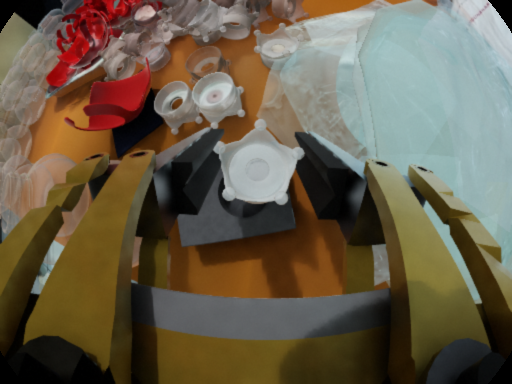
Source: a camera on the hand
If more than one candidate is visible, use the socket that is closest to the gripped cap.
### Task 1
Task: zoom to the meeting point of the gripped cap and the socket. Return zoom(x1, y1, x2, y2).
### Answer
zoom(190, 80, 340, 230)
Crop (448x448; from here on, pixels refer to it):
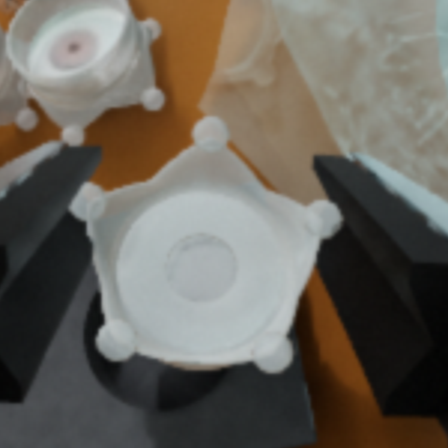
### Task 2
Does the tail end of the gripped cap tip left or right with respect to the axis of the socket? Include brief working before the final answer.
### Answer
Leading end at [200, 287]
30 mm back along its center line: [202, 242]
If it were straight, that would be at [175, 253]
The difference has a component of 26.7 px right
At about 5.37 px/mm, that's 26.7 / 5.37 = 5.0 mm
Its tail end leans asin(5.0 / 30) = 10° that way, so its leading end points left
Final answer: Right
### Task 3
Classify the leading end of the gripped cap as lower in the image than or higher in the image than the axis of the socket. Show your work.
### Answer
Leading end at [200, 287], socket at [158, 331]
Gap along the axis ≈ 10.6 mm
Pushed straight in, it lands at [207, 296]
Its miss has a component of 33.7 px toward the top of the picture
Scale that way ≈ 3.98 px/mm
Offset = 33.7 / 3.98 = 8.5 mm
Final answer: Higher
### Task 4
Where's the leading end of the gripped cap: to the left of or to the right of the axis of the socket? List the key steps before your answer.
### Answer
Leading end at [200, 287], socket at [158, 331]
Gap along the axis ≈ 10.6 mm
Pushed straight in, it lands at [207, 296]
Its miss has a component of 48.5 px right
Scale that way ≈ 3.98 px/mm
Offset = 48.5 / 3.98 = 12.2 mm
Final answer: Right
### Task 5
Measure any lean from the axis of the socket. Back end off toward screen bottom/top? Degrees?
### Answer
Toward screen top, 4°
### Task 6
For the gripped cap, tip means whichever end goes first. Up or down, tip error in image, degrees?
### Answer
Down 4°
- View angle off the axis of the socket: 15 deg
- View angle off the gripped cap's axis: 16 deg
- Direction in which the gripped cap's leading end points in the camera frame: [-0.01, 0.21, 0.98]
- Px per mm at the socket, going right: 3.9
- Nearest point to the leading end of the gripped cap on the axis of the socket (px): [148, 325]
